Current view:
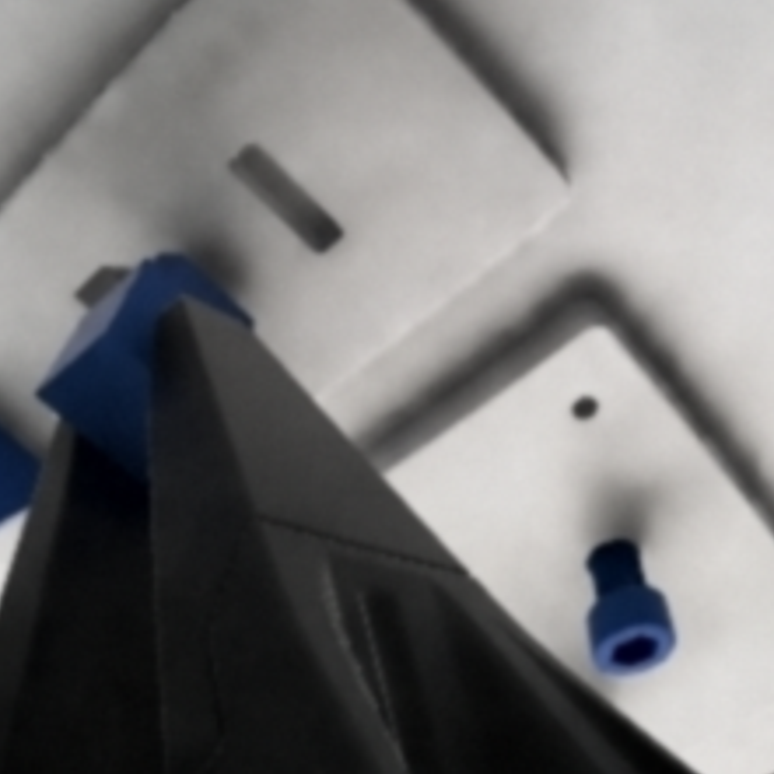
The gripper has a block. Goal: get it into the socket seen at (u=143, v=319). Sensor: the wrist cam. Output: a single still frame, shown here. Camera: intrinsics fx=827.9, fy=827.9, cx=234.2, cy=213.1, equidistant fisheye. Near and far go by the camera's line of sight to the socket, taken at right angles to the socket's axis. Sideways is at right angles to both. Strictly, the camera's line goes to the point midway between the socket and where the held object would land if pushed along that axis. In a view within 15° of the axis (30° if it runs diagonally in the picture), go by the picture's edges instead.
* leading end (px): [197, 306]
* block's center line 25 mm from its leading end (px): [147, 429]
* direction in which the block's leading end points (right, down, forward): [0.17, -0.41, 0.90]
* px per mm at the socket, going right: 7.3
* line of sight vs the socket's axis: 34°
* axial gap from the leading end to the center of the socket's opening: 4.7 mm
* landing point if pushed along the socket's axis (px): [205, 289]
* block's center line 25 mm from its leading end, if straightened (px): [143, 422]

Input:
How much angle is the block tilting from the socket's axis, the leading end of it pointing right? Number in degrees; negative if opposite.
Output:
-2

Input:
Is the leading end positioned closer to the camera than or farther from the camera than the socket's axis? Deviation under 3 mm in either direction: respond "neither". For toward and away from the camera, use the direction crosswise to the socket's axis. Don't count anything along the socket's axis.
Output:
closer

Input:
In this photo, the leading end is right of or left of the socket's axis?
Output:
right

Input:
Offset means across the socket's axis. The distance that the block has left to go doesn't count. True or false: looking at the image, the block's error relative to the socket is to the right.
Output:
True
